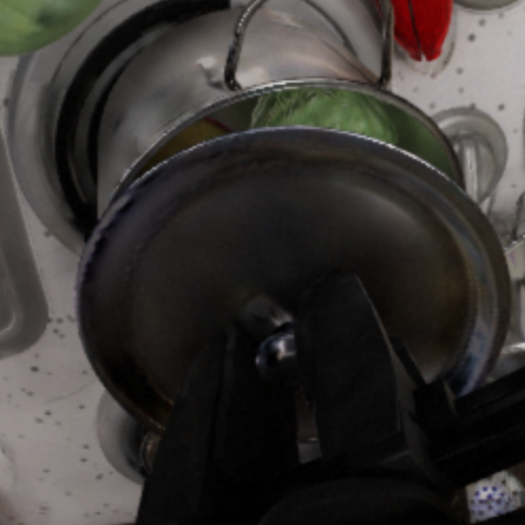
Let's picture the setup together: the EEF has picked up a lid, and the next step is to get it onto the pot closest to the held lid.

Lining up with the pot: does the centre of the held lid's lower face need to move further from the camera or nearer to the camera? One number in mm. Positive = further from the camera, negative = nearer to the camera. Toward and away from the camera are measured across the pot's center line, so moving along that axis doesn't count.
-4
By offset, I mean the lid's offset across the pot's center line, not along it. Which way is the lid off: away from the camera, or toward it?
away
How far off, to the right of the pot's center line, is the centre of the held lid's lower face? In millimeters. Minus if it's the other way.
-5
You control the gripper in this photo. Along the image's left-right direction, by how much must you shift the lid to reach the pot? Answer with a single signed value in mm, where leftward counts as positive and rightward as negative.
-5 mm
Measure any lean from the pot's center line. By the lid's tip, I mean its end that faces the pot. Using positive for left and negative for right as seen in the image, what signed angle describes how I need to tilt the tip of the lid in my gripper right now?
13°
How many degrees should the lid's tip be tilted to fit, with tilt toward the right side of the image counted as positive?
-13°
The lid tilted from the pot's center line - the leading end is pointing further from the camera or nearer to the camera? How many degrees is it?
11° further
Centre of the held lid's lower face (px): (293, 322)
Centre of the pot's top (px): (292, 263)
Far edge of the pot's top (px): (335, 372)
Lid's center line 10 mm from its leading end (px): (293, 352)
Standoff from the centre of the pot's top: 14 mm
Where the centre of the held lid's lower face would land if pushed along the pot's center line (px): (277, 282)
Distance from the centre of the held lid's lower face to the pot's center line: 6 mm
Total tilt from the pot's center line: 17°
